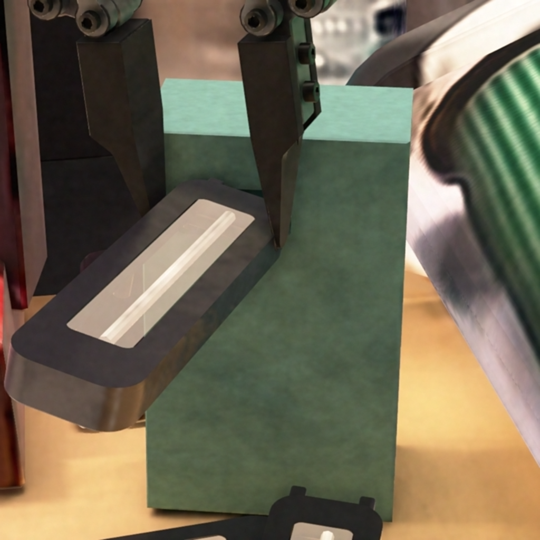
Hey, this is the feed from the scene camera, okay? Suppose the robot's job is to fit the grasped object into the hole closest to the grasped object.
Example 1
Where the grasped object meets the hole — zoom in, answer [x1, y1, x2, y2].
[30, 90, 360, 420]
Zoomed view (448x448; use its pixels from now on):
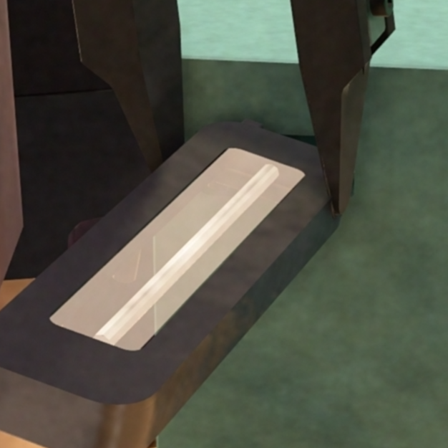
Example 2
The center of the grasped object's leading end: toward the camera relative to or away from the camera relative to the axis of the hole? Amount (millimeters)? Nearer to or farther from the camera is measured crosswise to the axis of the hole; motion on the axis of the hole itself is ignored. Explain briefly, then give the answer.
Leading end at (296, 153), hole at (274, 166)
Gap along the axis ≈ 3.9 mm
Pushed straight in, it lands at (298, 146)
Its miss has a component of 25.3 px toward the camera
Scale that way ≈ 4.5 px/mm
Offset = 25.3 / 4.5 = 5.6 mm
=> toward, 5.6 mm
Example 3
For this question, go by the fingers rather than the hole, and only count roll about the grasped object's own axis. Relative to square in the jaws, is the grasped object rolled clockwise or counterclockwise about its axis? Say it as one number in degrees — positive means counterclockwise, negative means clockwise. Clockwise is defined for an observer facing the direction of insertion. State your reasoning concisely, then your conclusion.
Across its leading end, its midline runs from (241, 135) to (351, 172)
Square in the fingers, that would run from (240, 152) to (352, 155)
So it's rolled about 18° clockwise
=> -18
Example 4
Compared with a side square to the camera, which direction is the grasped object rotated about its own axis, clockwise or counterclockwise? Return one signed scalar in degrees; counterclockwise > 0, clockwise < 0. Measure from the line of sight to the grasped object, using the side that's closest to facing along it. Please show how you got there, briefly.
Across its leading end, its midline runs from (241, 135) to (351, 172)
Square to the camera, that would run from (253, 111) to (338, 195)
So it's rolled about 29° counterclockwise
=> 29
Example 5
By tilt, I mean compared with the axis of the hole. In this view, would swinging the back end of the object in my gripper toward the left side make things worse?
Yes
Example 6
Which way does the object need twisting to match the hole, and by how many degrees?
Counterclockwise, 11°
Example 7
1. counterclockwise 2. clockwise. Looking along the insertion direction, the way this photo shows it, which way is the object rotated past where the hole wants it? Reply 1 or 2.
2
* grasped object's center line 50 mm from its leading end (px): (206, 245)
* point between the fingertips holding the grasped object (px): (258, 212)
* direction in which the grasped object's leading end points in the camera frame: [0.32, -0.37, 0.87]
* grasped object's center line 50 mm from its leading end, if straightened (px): (268, 251)
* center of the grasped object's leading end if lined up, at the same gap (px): (272, 173)
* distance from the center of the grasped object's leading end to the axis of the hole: 6.6 mm
